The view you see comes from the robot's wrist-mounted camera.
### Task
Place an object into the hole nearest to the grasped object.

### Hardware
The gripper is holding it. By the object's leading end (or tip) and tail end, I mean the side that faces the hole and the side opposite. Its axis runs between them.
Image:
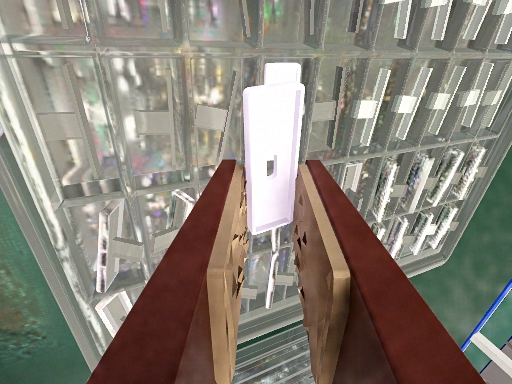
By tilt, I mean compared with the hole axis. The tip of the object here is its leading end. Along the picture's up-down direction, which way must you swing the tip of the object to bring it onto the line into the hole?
Downward
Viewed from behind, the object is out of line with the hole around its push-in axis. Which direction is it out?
Counterclockwise
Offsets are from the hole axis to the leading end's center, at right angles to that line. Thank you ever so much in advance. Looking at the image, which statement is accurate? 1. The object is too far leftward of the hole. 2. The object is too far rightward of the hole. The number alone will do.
1
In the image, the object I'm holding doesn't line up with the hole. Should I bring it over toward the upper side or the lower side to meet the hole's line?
lower
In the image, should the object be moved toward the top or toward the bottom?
Bottom
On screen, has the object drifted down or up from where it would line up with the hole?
Up
